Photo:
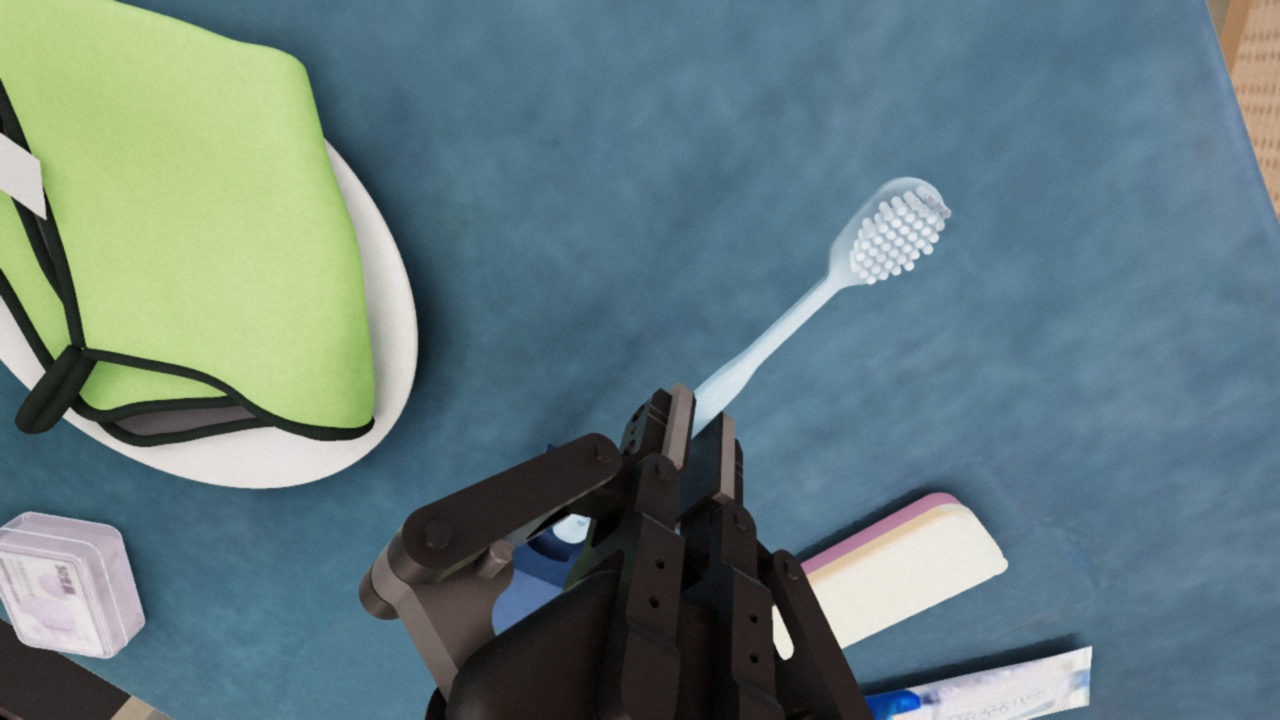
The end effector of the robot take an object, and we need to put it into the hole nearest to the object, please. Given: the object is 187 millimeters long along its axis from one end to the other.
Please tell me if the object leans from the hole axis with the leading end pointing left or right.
Left
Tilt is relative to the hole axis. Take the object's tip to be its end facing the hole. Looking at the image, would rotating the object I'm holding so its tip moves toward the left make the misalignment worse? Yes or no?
Yes
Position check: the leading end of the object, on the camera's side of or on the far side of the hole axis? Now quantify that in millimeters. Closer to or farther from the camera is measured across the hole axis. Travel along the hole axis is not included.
Far side, 5.8 mm
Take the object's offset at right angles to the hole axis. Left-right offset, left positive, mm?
-2.0 mm
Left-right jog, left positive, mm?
2.0 mm
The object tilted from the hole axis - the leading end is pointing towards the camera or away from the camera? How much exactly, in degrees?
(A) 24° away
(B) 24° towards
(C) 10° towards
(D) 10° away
D
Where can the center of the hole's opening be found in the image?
(549,545)
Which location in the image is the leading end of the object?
(560,536)
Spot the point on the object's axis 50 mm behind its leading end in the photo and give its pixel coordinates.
(628,478)
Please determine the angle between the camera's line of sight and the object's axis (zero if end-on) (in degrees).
40°
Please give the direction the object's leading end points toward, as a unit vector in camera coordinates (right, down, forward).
[-0.58, 0.61, 0.54]
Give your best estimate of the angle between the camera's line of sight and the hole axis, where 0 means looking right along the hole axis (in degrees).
46°
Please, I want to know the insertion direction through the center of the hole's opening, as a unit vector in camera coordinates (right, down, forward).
[-0.43, 0.81, 0.41]
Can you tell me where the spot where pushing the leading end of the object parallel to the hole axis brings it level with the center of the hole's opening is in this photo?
(558,539)
